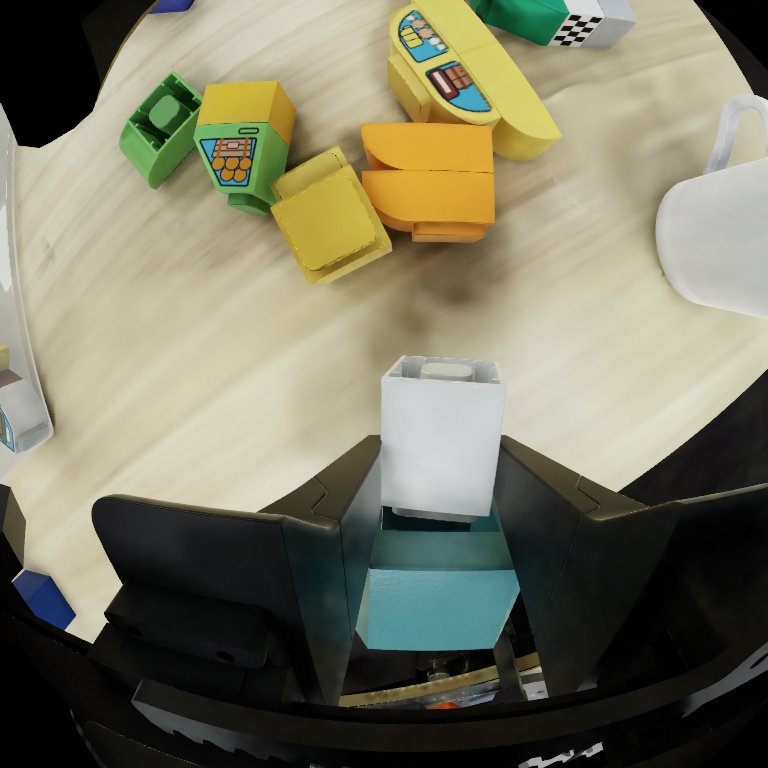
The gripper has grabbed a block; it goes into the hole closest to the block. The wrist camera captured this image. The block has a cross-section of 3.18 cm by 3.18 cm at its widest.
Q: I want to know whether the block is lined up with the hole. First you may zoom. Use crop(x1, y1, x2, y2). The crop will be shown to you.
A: crop(310, 340, 570, 600)
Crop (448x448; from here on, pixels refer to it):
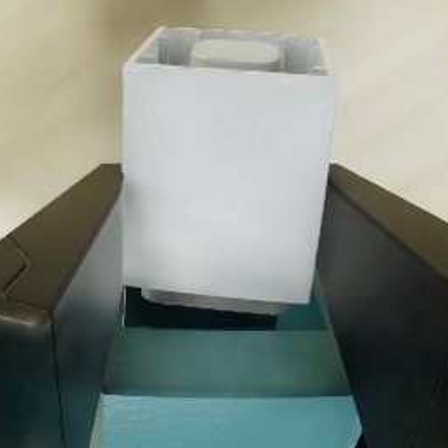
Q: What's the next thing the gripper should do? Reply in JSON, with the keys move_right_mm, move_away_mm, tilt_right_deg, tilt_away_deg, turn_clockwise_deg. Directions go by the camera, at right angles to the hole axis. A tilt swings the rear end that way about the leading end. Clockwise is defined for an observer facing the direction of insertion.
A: {"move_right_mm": -0.3, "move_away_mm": 0.2, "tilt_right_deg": 2, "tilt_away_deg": 0, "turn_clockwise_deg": -11}
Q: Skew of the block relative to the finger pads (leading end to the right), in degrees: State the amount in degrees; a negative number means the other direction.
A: -1
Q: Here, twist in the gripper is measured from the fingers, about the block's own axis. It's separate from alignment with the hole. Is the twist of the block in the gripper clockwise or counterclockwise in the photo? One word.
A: clockwise
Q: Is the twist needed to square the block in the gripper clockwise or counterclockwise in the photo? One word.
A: counterclockwise
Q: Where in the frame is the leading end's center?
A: (220, 272)
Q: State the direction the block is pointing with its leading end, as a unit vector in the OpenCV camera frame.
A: [-0.02, 0.97, 0.26]
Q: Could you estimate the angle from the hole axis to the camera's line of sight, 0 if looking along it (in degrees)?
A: 58
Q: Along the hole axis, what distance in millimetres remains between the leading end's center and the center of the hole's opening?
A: 1.0 mm
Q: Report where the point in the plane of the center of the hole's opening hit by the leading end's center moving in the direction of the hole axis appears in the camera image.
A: (219, 276)
